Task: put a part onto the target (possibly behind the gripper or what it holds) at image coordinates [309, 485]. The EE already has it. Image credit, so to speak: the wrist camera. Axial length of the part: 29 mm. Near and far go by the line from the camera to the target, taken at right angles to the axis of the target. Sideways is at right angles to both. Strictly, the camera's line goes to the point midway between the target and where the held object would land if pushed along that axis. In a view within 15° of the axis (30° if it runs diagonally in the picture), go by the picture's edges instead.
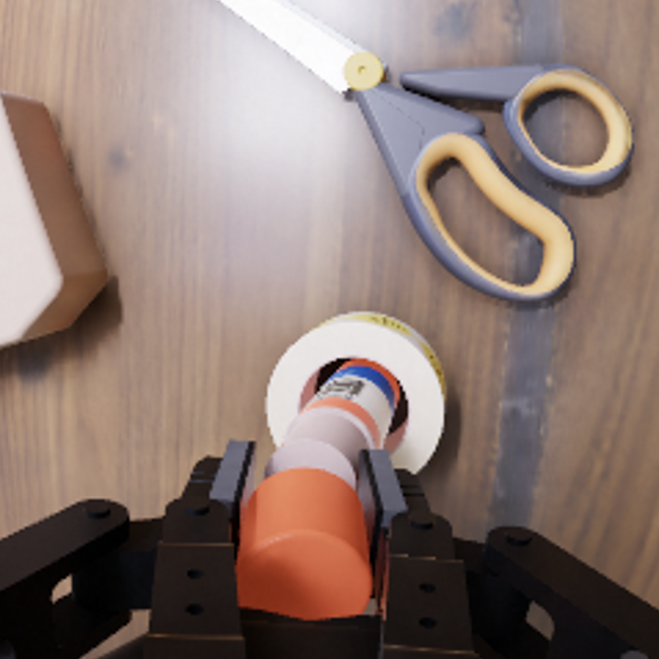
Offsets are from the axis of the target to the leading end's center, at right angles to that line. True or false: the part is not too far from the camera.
False
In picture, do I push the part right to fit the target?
No
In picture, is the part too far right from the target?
Yes
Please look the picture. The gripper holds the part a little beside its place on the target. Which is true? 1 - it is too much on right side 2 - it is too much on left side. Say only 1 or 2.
1
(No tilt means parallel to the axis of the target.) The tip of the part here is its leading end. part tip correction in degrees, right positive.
13.1
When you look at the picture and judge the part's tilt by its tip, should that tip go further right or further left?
The tip should go further right.
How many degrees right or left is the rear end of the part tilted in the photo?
13.1° right.
